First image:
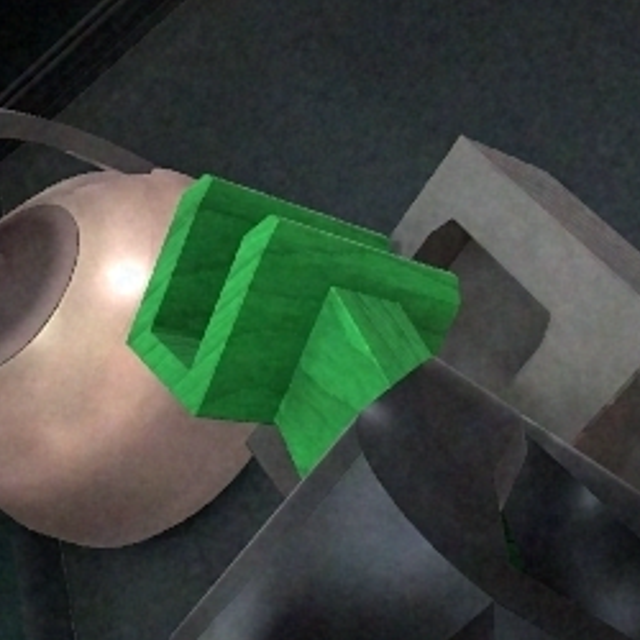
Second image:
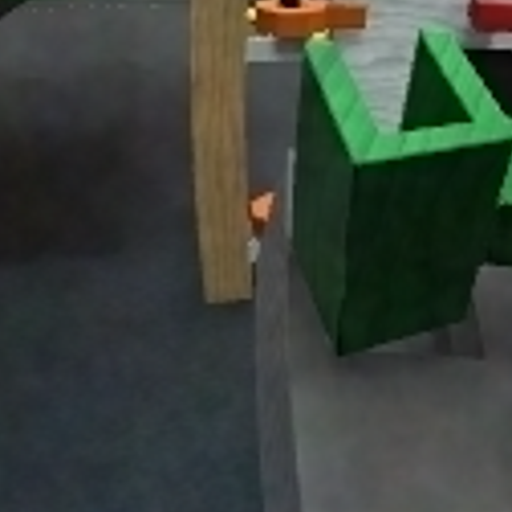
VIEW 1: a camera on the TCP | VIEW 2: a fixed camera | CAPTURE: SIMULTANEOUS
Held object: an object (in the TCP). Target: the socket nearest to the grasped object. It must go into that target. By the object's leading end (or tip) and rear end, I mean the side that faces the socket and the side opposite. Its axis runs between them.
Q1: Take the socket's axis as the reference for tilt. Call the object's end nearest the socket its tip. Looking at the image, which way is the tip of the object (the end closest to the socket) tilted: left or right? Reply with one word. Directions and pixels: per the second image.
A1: right

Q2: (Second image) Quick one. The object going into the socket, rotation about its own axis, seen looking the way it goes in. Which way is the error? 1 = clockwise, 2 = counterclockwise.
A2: 2

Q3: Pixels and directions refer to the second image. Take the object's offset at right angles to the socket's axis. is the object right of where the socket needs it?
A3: no

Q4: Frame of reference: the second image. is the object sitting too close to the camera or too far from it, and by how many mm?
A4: too close to the camera, 6 mm

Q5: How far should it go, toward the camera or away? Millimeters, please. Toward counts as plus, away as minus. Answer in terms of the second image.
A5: -6 mm

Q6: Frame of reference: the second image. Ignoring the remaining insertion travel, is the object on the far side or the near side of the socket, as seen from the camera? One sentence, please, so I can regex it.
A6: It is on the near side.

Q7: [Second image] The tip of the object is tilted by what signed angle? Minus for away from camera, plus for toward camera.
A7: -4°

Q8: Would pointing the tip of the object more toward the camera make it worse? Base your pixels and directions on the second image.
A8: No
